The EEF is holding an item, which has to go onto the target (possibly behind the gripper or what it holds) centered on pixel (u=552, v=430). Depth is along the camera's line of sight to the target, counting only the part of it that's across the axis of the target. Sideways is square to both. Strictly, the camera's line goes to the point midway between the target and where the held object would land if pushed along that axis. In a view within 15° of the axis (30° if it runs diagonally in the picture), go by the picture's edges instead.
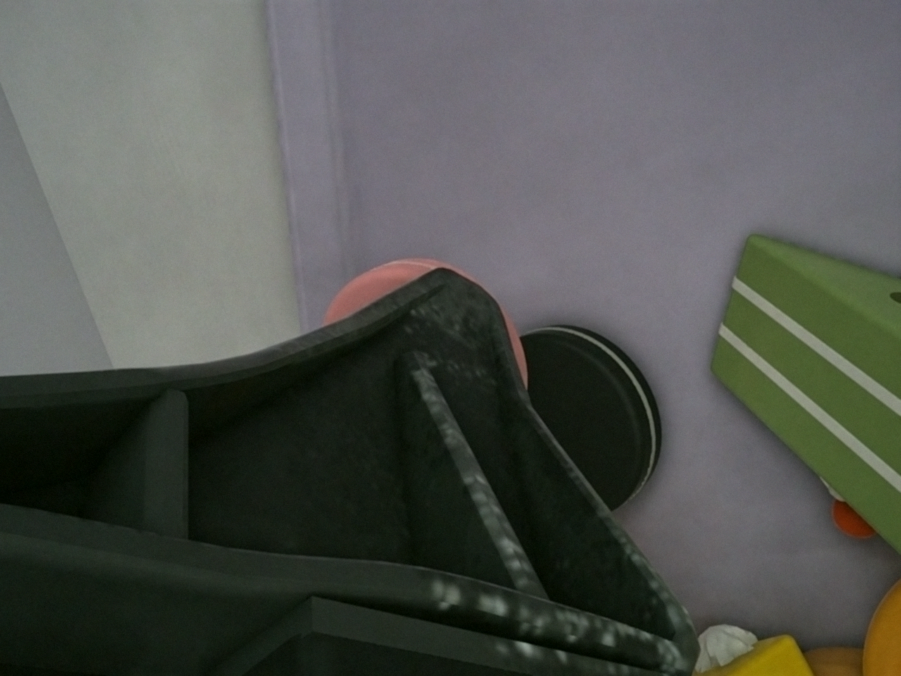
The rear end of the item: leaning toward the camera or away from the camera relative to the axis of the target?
Toward
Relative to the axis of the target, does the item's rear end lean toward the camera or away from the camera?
Toward
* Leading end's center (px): [433, 360]
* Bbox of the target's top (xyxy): [475, 338, 640, 520]
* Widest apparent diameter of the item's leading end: 213 px
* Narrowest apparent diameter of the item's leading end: 168 px
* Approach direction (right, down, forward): [0.64, -0.27, 0.72]
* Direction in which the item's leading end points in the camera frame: [0.50, -0.31, 0.81]
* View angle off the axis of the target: 41°
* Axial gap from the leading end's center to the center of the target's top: 32 mm
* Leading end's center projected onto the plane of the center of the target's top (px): [522, 321]
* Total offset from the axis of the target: 27 mm
